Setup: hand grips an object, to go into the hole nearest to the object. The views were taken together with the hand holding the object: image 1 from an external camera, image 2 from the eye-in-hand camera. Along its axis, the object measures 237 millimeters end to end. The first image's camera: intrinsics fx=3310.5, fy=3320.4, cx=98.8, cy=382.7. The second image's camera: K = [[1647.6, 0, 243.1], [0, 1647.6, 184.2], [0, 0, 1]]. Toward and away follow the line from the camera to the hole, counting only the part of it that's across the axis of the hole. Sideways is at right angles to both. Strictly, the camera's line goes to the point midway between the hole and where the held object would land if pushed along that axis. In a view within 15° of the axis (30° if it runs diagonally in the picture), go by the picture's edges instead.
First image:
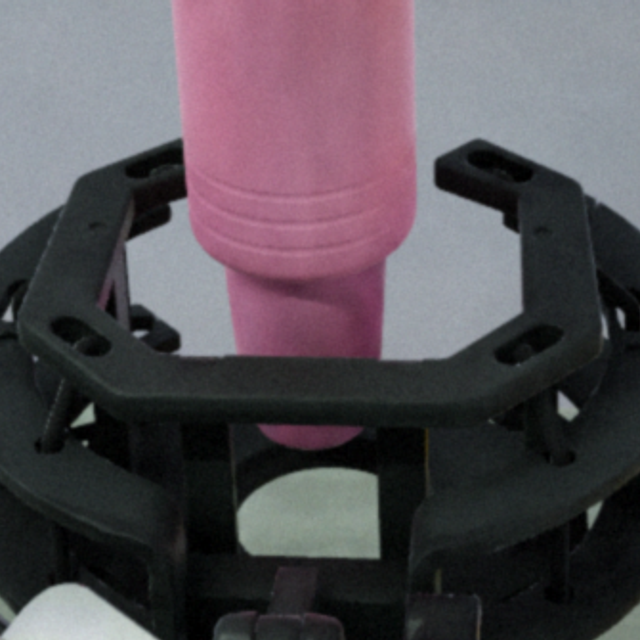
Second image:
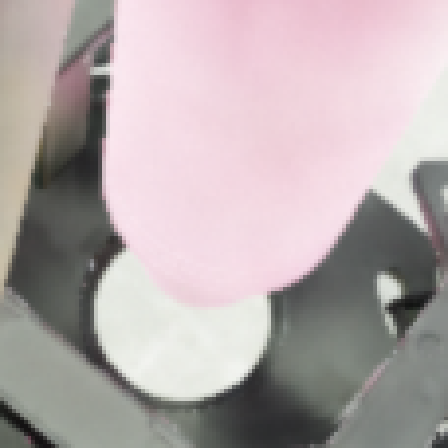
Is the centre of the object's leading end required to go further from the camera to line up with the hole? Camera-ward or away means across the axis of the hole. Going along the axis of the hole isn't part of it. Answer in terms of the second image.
No
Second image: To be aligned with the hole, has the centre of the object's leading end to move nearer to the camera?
Yes
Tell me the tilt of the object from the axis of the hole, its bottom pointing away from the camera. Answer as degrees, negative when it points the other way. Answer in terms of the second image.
1
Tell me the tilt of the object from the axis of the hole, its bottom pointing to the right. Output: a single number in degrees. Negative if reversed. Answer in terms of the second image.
1
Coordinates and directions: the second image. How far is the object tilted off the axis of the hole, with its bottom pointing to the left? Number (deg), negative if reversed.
-1
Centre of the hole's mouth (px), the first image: (324, 500)
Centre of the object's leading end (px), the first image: (312, 420)
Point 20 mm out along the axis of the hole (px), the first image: (322, 390)
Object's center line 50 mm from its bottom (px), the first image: (299, 131)
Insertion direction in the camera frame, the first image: [0.06, 0.81, 0.58]
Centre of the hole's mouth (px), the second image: (183, 307)
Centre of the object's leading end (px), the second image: (201, 257)
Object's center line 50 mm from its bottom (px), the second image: (239, 142)
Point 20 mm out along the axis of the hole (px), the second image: (198, 272)
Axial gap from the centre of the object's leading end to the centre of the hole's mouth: 11.2 mm
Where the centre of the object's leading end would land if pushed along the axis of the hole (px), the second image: (192, 277)
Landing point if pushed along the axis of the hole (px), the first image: (314, 480)
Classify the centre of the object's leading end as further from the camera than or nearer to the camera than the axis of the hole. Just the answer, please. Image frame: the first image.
Further
